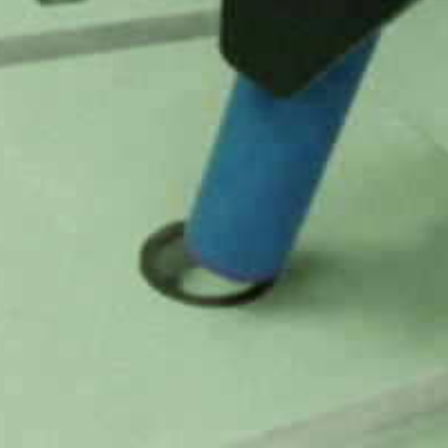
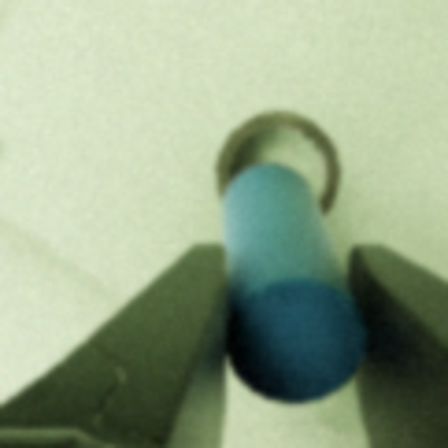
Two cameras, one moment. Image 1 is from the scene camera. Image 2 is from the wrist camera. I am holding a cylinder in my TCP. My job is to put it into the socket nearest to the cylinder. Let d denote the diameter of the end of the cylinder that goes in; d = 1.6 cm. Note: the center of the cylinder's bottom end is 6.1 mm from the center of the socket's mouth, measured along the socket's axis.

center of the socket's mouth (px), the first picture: (210, 260)
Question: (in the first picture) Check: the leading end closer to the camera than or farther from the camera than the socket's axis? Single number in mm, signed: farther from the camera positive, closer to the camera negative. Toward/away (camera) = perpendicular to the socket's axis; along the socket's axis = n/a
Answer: -4.1
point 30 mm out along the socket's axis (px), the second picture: (288, 184)
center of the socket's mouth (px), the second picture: (277, 175)
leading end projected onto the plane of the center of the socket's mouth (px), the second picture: (267, 205)
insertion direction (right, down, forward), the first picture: [-0.06, 0.92, 0.40]
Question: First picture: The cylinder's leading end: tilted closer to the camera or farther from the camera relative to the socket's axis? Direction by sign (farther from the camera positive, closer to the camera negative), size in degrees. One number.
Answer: 6
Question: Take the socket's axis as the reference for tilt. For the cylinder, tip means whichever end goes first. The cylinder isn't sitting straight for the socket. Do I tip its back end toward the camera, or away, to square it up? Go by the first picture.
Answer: Away
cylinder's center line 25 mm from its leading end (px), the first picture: (284, 112)
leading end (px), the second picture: (268, 208)
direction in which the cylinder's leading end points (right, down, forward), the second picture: [0.02, -0.32, 0.95]
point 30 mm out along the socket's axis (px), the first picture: (220, 88)
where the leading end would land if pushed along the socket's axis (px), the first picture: (233, 278)
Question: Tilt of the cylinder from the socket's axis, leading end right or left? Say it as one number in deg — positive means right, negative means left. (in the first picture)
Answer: -12
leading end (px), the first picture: (235, 245)
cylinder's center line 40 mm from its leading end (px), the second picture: (288, 308)
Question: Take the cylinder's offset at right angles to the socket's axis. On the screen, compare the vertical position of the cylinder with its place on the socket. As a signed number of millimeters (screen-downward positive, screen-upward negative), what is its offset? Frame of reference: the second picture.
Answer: +5.2 mm
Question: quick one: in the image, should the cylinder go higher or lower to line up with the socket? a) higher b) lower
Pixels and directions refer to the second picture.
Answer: a
